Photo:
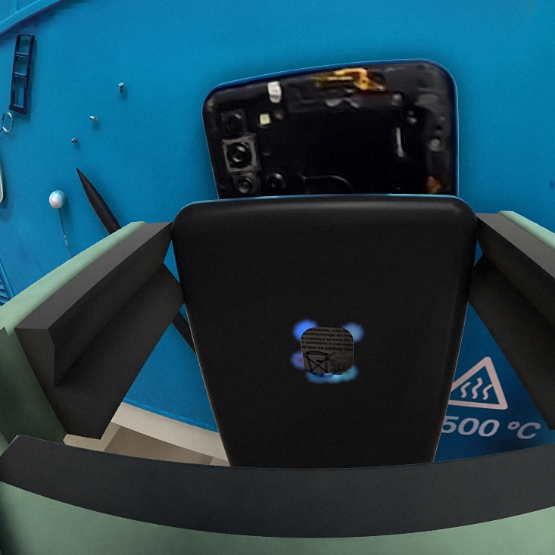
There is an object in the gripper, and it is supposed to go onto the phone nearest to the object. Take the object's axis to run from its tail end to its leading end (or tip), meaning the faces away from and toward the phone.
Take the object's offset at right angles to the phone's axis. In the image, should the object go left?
Yes

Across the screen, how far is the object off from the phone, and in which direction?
8.2 mm to the right

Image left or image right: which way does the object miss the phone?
Image right

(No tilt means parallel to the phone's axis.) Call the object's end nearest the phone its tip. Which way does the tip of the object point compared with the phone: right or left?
Left

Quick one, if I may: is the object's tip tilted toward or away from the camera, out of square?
Away

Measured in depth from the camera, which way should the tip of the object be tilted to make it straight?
Toward the camera

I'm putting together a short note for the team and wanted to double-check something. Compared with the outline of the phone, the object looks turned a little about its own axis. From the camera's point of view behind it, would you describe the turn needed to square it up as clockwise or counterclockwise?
Counterclockwise

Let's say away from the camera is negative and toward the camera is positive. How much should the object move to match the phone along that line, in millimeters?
+26.9 mm

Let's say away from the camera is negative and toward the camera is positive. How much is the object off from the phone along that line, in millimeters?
-26.9 mm

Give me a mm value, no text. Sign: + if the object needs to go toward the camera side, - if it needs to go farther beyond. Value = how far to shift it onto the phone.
26.9
